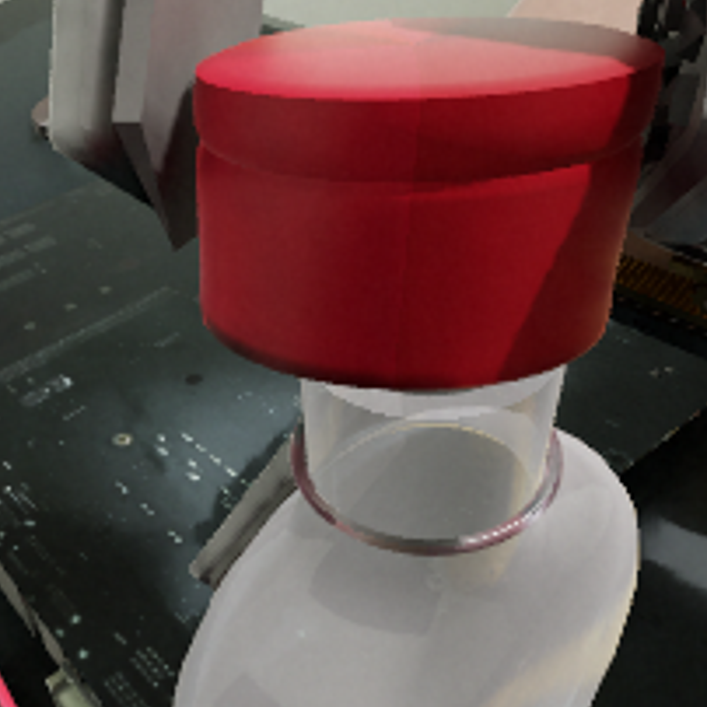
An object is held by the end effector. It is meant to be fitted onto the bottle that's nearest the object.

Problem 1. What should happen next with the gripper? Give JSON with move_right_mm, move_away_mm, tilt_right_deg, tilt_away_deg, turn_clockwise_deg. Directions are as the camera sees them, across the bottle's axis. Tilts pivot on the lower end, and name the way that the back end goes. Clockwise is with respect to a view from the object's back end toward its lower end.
{"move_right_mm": 3.2, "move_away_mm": 10.8, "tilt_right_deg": -3, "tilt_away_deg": -13, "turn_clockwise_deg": 0}
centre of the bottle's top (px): x=427, y=328
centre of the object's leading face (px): x=390, y=293
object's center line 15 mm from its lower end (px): x=408, y=91
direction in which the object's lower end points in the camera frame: [0.08, 0.84, 0.54]
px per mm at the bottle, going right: 10.9
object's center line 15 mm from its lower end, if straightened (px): x=393, y=109
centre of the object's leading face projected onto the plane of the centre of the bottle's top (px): x=388, y=404
